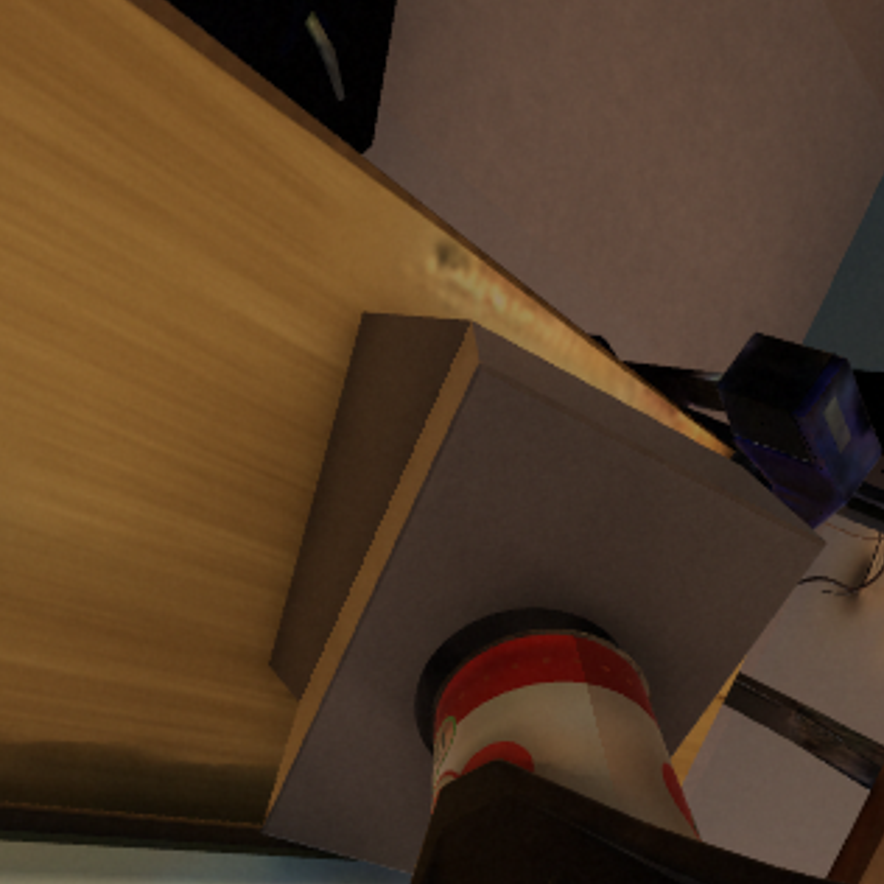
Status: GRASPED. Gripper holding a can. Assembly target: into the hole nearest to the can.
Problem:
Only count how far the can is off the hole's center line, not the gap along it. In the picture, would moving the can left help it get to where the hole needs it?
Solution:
Yes
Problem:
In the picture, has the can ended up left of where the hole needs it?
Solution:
No
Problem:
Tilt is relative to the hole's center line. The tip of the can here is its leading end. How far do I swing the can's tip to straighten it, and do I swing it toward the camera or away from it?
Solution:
4°, away from the camera
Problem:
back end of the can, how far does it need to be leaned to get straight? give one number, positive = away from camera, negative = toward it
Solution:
-4°
